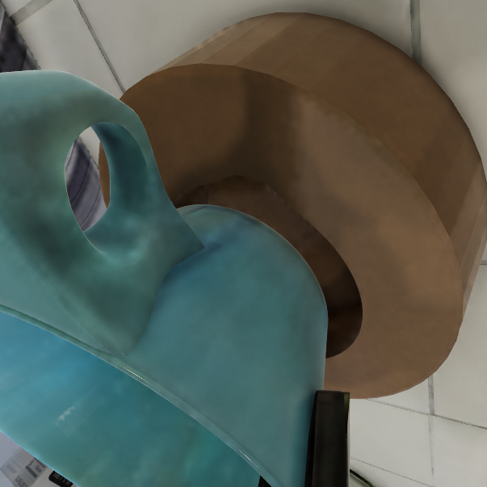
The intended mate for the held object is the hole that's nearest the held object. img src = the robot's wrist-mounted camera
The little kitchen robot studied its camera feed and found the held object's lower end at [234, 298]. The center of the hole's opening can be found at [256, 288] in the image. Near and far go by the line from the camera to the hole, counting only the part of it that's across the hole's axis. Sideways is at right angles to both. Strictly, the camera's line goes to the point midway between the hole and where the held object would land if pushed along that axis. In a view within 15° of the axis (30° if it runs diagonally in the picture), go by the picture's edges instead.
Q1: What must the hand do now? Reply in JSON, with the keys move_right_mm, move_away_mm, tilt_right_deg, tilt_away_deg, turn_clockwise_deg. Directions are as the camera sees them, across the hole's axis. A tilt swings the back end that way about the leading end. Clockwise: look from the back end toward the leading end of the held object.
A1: {"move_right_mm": 4.2, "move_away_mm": 5.2, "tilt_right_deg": 0, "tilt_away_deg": 11, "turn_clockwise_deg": 0}
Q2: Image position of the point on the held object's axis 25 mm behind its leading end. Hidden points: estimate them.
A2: [197, 346]
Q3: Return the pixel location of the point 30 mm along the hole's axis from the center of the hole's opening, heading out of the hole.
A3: [212, 348]
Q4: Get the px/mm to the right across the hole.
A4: 2.7
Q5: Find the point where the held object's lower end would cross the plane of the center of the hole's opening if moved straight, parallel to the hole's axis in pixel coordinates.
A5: [252, 275]
